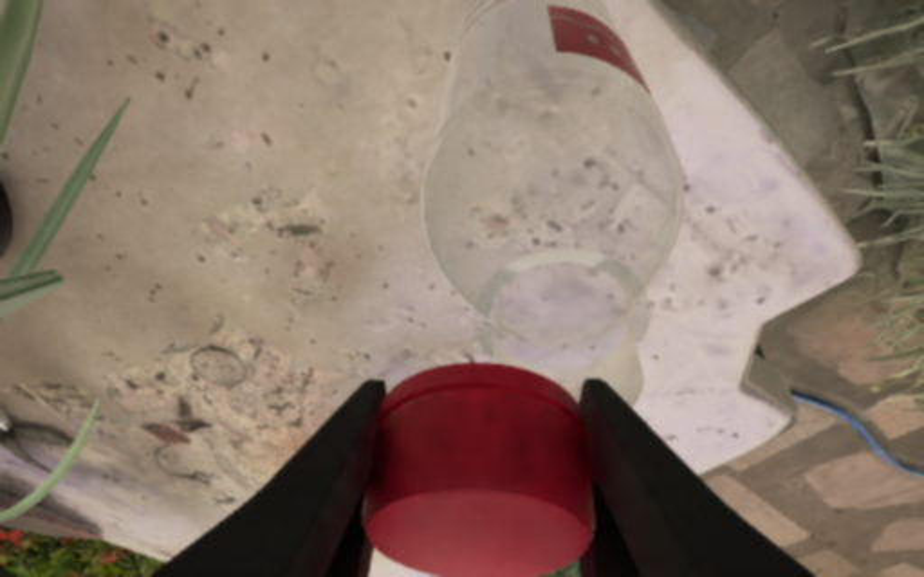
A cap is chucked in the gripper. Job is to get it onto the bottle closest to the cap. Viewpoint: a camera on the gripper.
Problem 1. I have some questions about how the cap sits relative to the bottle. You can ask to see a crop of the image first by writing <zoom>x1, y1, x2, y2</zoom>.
<zoom>260, 87, 750, 577</zoom>
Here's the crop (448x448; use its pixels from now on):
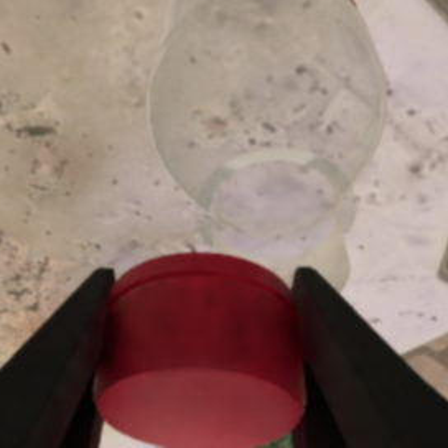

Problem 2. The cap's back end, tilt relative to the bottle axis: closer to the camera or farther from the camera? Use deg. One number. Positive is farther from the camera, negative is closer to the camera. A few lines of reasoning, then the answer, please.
If it were straight, the cap would be seen about 54° from end-on
It's seen about 58° from end-on
Its back end leans 58 - 54 = 4° farther from the camera, so its leading end points closer to the camera
Answer: 4

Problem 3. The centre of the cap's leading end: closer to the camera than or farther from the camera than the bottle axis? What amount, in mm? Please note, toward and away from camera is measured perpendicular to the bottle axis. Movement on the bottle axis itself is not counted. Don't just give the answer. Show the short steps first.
Leading end at (201, 310), bottle at (280, 274)
Gap along the axis ≈ 9.0 mm
Pushed straight on, it lands at (202, 269)
Its miss has a component of 5.6 px closer to the camera
Scale that way ≈ 3.58 px/mm
Offset = 5.6 / 3.58 = 1.6 mm
Answer: closer, 1.6 mm

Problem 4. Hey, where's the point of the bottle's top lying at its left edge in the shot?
(211, 275)

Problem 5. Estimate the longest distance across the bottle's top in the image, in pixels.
139 px

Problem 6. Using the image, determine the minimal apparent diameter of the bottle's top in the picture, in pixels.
89 px

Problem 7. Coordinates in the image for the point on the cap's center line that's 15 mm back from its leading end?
(198, 397)

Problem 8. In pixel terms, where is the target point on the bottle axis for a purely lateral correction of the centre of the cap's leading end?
(284, 315)

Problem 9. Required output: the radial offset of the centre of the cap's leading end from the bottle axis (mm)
14.2 mm
